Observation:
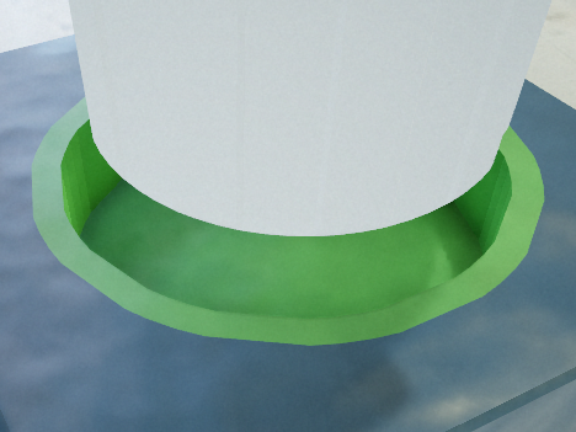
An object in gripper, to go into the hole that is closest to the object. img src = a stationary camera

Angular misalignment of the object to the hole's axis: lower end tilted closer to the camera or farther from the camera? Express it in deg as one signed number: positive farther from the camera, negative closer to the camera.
+1
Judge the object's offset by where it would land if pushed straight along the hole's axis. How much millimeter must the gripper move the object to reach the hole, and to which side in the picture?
1.2 mm to the left
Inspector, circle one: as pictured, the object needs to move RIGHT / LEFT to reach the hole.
Left
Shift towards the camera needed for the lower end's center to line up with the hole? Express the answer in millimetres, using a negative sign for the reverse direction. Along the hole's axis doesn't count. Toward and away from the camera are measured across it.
+8.2
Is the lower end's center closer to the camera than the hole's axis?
no
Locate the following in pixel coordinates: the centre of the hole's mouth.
x=281, y=160
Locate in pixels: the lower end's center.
x=293, y=109
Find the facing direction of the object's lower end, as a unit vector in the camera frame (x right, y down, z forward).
[0.01, 0.66, 0.75]
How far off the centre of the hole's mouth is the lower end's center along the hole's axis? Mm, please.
3.1 mm
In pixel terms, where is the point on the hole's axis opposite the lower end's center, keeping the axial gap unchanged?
x=283, y=141
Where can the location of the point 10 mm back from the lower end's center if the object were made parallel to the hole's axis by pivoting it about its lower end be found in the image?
x=298, y=41
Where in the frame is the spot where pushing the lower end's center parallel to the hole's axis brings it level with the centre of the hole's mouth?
x=292, y=128
